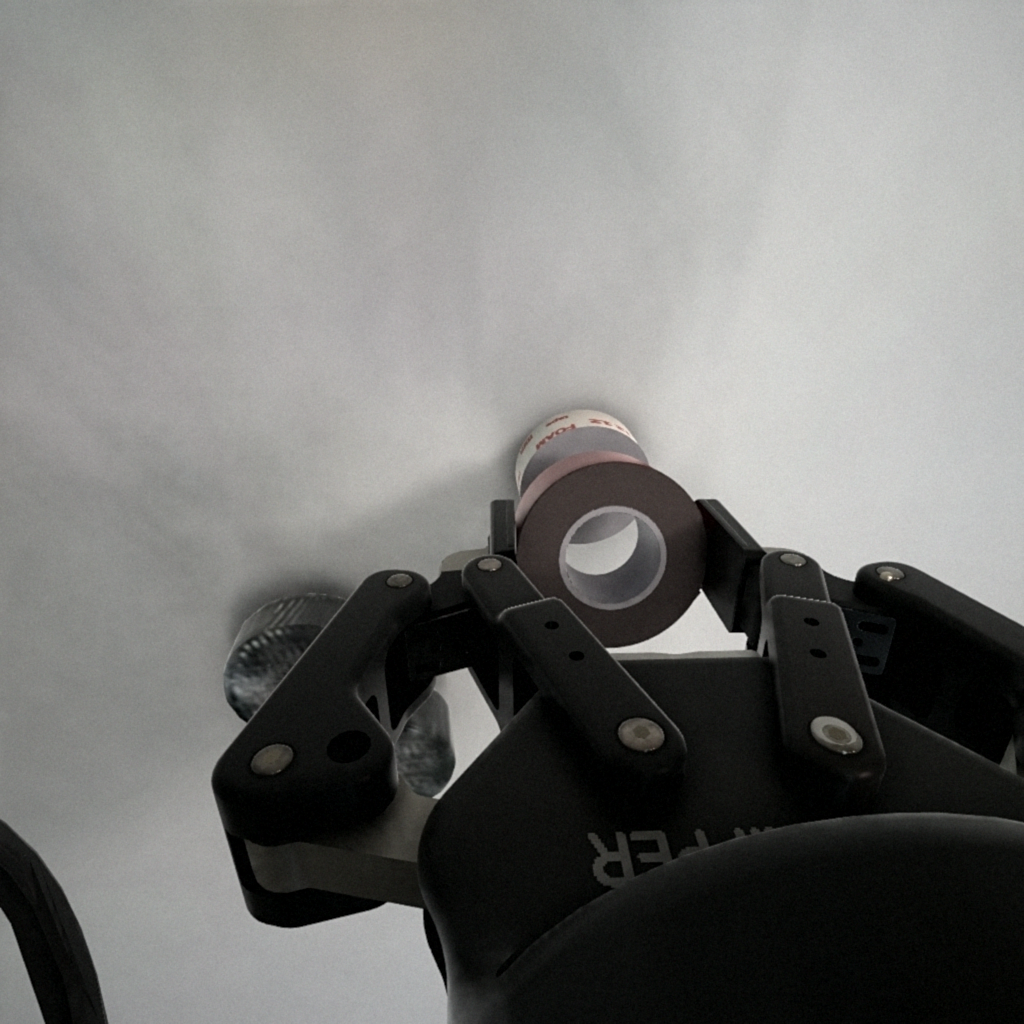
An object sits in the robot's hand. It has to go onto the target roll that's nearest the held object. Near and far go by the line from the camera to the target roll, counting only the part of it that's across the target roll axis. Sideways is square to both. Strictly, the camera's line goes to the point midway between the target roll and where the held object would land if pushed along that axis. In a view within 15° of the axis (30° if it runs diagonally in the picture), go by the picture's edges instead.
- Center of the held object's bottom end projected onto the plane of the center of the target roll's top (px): x=581, y=497
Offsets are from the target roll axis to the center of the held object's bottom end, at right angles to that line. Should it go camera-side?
Yes.
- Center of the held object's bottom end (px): x=597, y=535
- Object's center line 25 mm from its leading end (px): x=613, y=558
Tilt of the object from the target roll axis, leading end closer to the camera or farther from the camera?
Farther
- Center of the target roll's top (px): x=585, y=488
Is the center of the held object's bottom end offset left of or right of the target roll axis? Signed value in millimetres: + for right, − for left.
-2.5
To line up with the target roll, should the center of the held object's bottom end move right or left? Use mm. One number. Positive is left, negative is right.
-2.5
